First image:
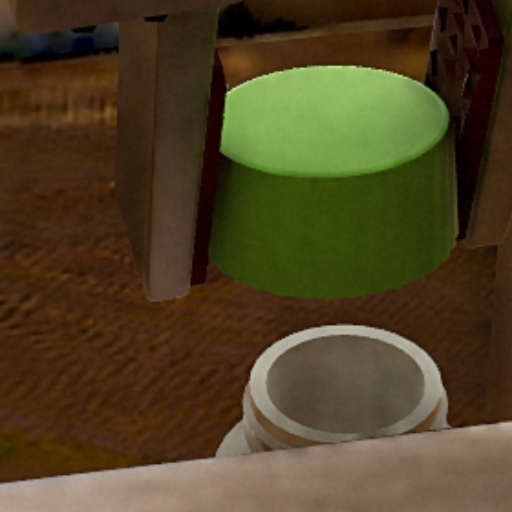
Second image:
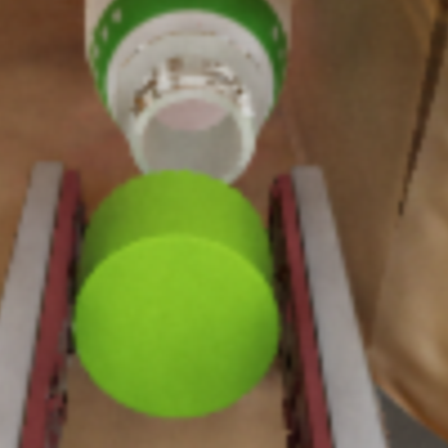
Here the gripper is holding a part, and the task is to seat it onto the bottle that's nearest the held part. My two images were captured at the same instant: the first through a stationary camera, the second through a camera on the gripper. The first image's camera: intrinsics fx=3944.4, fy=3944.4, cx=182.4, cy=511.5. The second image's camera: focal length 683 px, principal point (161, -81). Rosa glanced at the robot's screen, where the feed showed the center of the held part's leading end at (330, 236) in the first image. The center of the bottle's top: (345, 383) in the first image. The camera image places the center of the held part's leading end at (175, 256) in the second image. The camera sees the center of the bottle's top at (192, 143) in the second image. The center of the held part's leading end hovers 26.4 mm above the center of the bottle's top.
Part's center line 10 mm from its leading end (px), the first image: (328, 164)
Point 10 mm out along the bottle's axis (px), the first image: (346, 321)
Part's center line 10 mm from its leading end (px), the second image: (176, 299)
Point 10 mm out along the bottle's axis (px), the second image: (193, 175)
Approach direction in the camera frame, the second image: [0.02, -0.30, 0.96]
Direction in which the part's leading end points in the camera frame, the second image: [0.02, -0.17, 0.99]
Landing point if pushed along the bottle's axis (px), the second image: (175, 156)
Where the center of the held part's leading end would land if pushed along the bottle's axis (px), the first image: (327, 402)
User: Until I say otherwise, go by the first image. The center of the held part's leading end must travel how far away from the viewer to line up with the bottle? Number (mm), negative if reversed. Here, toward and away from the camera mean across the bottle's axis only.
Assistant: 4.1
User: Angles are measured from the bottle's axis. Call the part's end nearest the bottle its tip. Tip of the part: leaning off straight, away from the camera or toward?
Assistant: Toward
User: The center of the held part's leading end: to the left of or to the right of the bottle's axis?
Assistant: Left
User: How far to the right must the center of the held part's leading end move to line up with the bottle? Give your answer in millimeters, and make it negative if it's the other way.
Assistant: 2.2
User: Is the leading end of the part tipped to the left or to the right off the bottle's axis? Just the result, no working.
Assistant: Right
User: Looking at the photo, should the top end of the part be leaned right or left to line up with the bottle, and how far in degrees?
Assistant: Right, 2°
